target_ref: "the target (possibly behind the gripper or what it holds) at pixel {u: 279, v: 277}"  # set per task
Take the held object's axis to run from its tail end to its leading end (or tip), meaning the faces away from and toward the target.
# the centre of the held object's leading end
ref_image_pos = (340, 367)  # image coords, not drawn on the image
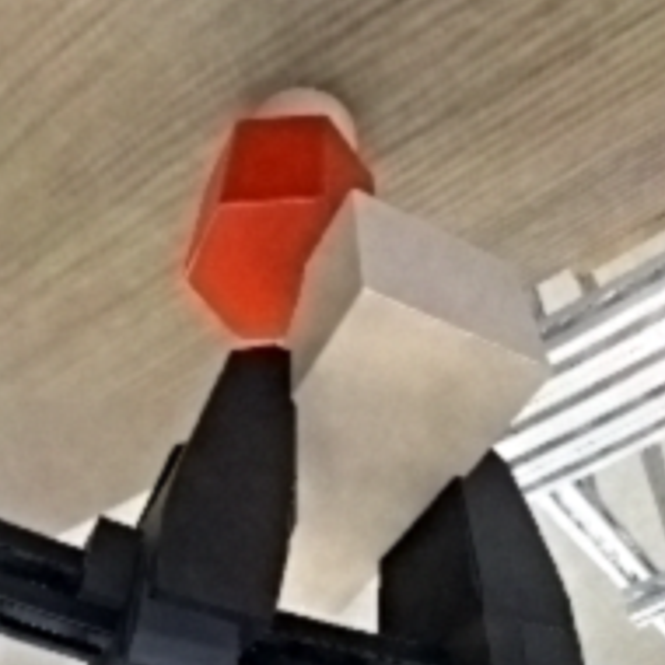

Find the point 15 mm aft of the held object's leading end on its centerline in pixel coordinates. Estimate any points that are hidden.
(343, 426)

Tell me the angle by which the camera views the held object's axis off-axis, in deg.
38.6

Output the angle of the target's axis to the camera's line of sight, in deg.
37.2

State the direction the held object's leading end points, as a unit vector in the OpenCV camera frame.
[-0.05, -0.54, 0.84]

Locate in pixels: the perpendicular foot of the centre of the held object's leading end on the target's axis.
(268, 409)

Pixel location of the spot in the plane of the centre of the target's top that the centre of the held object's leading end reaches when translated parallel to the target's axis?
(339, 237)

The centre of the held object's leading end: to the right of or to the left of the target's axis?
right

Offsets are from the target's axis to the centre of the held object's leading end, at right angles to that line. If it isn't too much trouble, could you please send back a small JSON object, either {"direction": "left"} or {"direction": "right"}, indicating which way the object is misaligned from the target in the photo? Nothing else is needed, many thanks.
{"direction": "right"}

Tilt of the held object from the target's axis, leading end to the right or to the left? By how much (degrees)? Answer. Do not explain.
1.1° left

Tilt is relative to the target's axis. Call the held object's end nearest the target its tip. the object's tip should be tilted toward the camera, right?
yes

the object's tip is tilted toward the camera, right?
no

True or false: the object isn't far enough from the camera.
True

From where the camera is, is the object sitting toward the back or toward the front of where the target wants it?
front
